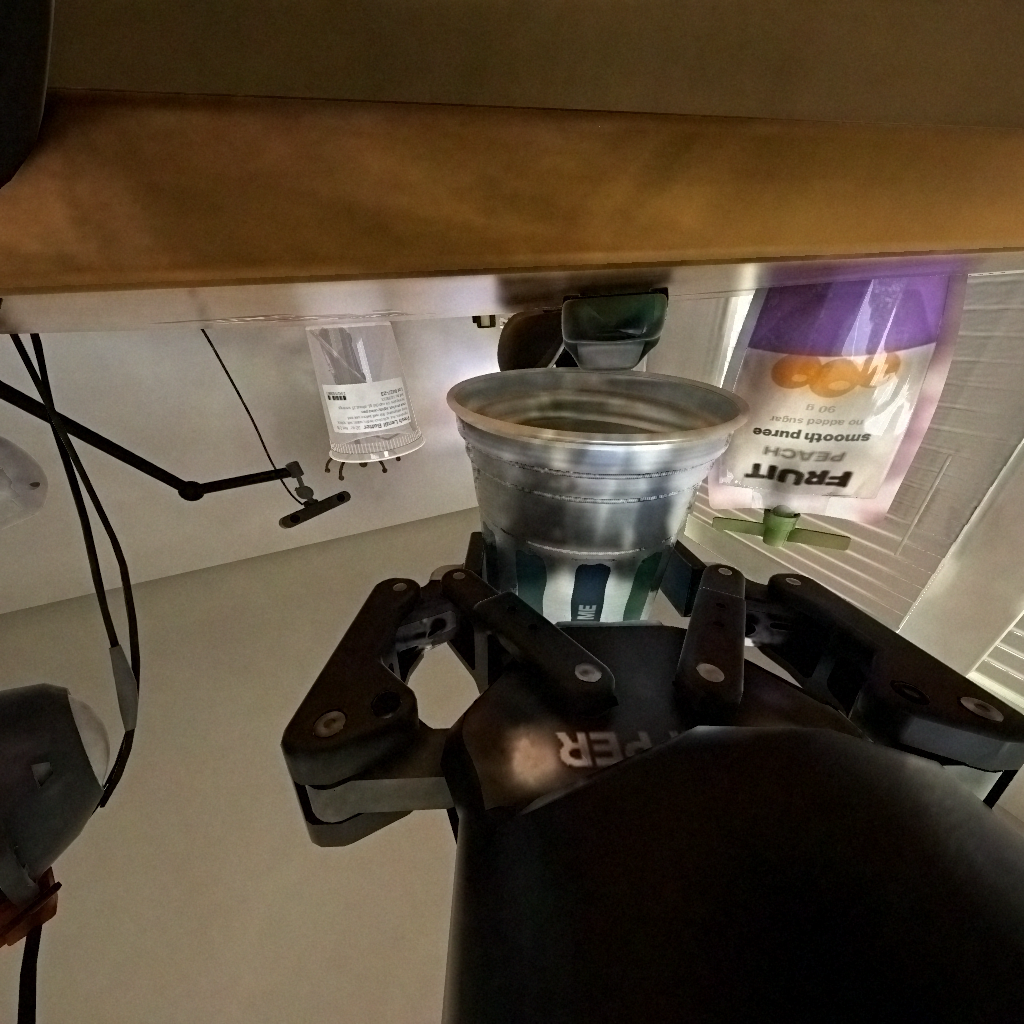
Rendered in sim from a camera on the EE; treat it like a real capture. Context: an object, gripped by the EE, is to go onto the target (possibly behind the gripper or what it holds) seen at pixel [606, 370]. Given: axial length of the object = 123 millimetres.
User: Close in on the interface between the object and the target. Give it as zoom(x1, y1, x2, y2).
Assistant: zoom(320, 200, 860, 740)
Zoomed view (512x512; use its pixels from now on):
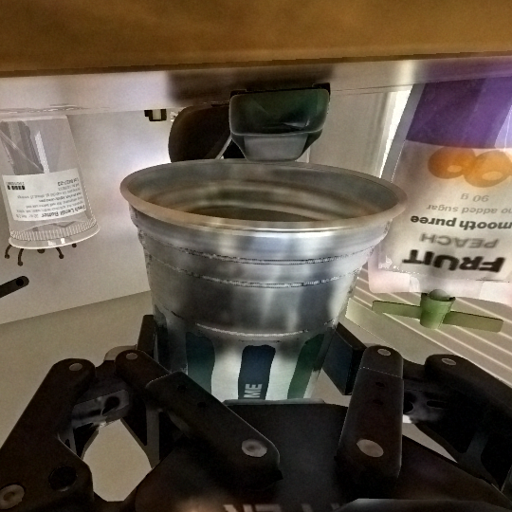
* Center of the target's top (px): [271, 161]
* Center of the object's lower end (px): [255, 179]
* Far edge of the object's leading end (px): [258, 158]
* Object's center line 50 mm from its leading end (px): [241, 298]
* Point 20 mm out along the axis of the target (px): [268, 218]
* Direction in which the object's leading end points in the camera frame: [0.00, -0.86, -0.51]
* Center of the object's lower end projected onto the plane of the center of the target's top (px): [255, 161]
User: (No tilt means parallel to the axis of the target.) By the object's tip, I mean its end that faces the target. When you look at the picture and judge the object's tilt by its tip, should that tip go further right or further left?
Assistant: The tip should go further left.
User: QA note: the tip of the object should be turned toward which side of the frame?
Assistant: Left
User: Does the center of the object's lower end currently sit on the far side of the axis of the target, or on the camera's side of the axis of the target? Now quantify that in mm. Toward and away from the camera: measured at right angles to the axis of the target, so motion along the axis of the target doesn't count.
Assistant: Hard to tell from this view: probably between 3.0 mm to the camera's side and 8.0 mm to the far side. I'd look again from closer, or from another side.
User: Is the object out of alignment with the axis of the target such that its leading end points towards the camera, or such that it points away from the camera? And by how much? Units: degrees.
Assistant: Towards, 1°
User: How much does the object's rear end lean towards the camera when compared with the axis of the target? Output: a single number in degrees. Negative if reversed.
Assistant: -1
